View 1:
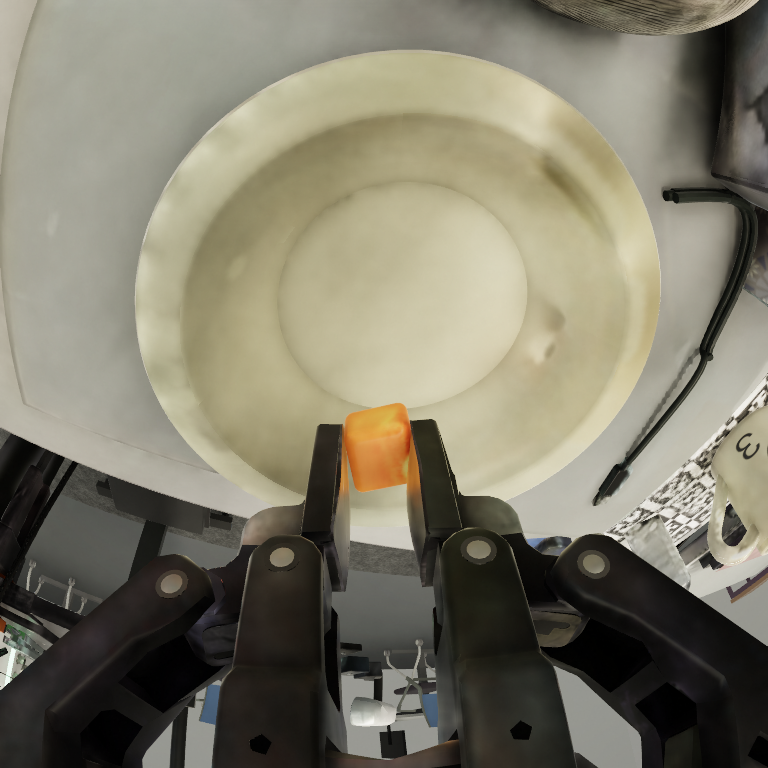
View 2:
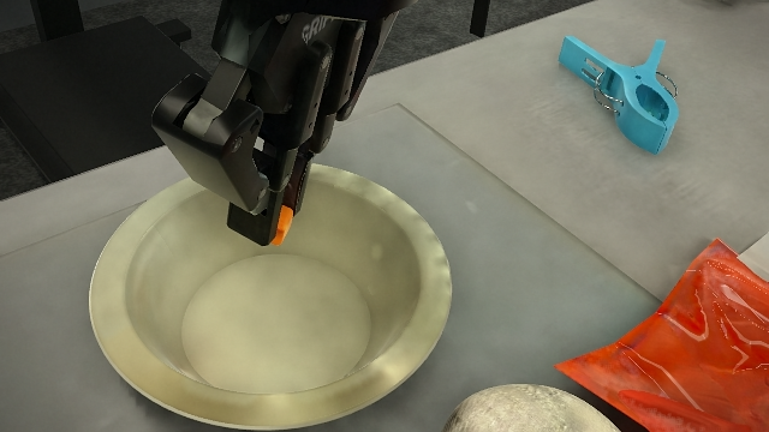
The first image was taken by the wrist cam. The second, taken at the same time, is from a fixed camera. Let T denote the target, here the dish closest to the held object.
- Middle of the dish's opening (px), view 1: (421, 373)
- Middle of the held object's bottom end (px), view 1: (379, 434)
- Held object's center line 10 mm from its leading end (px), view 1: (381, 459)
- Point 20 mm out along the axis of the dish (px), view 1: (434, 424)
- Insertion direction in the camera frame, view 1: [-0.08, -0.61, 0.79]
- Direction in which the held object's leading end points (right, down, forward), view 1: [-0.05, -0.55, 0.83]
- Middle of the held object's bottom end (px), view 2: (265, 229)
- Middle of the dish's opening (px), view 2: (275, 270)
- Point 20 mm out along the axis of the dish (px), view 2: (274, 238)
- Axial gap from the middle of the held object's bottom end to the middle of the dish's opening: 9 mm
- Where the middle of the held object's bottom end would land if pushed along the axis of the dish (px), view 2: (265, 243)
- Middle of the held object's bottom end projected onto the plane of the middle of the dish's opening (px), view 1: (377, 412)
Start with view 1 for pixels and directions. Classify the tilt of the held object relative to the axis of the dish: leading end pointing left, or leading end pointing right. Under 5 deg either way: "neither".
neither
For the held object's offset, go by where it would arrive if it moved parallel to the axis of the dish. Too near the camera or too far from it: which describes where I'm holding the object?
Too far from it.
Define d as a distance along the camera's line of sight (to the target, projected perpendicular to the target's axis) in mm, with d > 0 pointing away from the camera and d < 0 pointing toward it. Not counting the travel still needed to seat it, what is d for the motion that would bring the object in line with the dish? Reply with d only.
-11
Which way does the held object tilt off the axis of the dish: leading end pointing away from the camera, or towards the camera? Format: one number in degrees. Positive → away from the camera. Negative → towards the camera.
5
